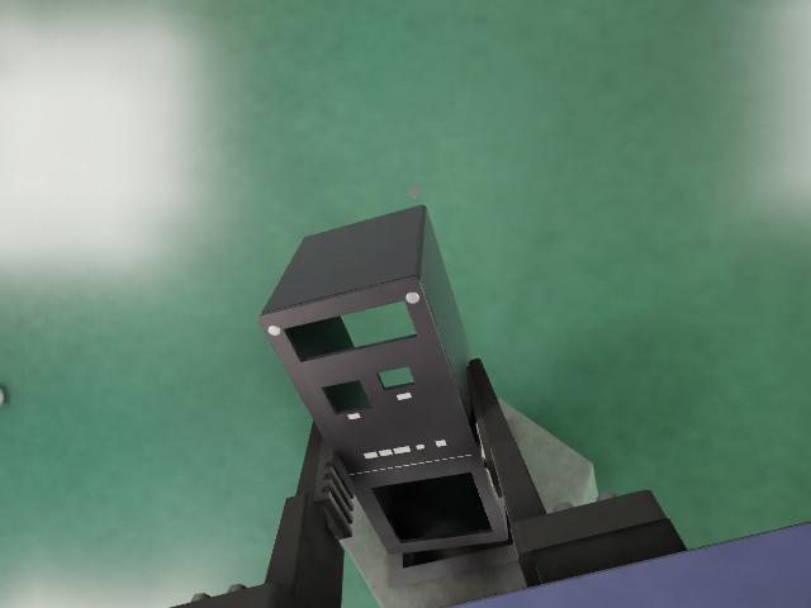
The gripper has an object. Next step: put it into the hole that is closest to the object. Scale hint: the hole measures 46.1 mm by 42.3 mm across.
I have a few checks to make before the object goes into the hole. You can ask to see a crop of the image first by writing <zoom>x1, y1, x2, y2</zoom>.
<zoom>300, 148, 760, 608</zoom>
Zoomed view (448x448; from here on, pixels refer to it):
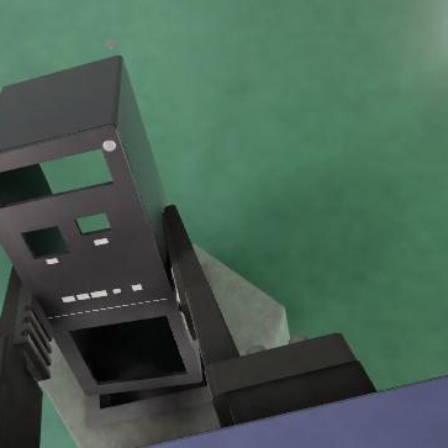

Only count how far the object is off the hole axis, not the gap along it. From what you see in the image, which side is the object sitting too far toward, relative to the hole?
The left

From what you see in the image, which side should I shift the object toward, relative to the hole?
The right

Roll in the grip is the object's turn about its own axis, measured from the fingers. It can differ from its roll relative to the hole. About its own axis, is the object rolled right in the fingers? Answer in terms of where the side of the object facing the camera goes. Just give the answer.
no

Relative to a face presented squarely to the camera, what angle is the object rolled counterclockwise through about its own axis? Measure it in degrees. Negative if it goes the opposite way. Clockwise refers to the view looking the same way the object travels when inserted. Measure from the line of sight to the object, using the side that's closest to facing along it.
-18.5

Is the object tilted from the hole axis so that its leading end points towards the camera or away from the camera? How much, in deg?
1.0° towards

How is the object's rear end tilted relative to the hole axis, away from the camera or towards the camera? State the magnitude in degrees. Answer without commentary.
1.0° away

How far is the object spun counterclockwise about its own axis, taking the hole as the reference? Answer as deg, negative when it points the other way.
-5.8

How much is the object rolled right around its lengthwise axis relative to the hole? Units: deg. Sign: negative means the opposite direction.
-5.8

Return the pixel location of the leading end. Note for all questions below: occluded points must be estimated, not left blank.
(142, 333)

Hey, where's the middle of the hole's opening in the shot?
(152, 336)

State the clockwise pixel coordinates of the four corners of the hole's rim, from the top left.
(96, 301), (196, 276), (224, 382), (99, 409)

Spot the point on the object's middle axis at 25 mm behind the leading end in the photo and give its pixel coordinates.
(123, 286)

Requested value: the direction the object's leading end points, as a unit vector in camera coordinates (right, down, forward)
[0.30, 0.82, 0.49]

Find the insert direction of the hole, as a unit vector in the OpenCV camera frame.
[0.30, 0.81, 0.51]

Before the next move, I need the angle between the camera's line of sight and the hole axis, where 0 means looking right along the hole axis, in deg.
38.5

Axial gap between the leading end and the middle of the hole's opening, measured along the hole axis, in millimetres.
4.5 mm

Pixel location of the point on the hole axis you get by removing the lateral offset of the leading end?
(149, 329)

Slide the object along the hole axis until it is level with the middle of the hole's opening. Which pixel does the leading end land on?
(145, 341)

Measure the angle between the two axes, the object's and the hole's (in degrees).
1.0
